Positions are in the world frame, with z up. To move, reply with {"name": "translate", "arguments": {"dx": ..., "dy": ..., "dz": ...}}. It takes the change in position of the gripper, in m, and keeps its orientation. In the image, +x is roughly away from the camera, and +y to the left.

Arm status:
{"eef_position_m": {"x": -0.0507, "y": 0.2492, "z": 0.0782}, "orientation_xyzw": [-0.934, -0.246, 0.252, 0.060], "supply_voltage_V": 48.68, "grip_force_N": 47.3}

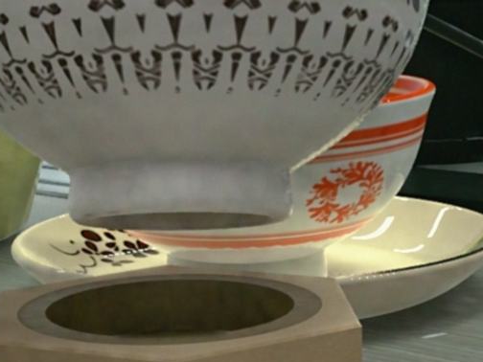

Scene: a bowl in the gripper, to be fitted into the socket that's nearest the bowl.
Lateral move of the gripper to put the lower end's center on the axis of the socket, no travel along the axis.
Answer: {"name": "translate", "arguments": {"dx": 0.0027, "dy": 0.0030, "dz": 0.0000}}
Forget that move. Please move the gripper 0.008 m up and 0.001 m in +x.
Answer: {"name": "translate", "arguments": {"dx": 0.0010, "dy": 0.0000, "dz": 0.0080}}
